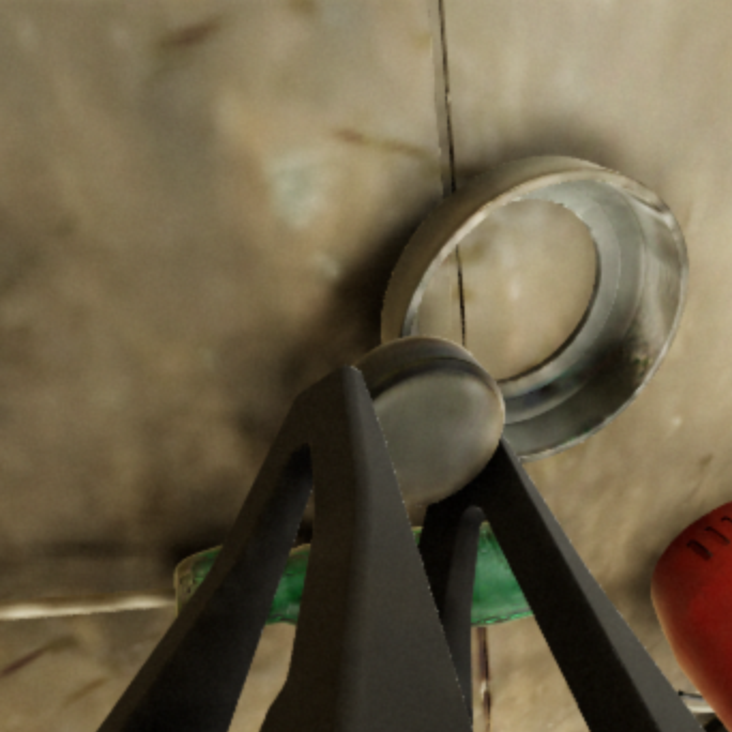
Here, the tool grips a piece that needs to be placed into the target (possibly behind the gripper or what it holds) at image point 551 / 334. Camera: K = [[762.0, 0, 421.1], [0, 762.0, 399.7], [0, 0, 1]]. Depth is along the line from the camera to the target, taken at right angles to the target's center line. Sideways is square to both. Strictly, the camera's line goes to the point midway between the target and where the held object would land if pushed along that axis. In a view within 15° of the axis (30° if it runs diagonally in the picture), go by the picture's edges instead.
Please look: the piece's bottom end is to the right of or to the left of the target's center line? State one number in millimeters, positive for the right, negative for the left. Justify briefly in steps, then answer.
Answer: Leading end at (405, 409), target at (551, 334)
Gap along the axis ≈ 0.7 mm
Pushed straight in, it lands at (404, 407)
Its miss has a component of 159.5 px to the left
Scale that way ≈ 5.31 px/mm
Offset = 159.5 / 5.31 = 30.0 mm
Answer: -30.0

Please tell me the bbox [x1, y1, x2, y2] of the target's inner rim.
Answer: [408, 182, 682, 459]

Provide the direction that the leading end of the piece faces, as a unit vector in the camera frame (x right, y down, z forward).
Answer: [-0.36, -0.53, 0.77]
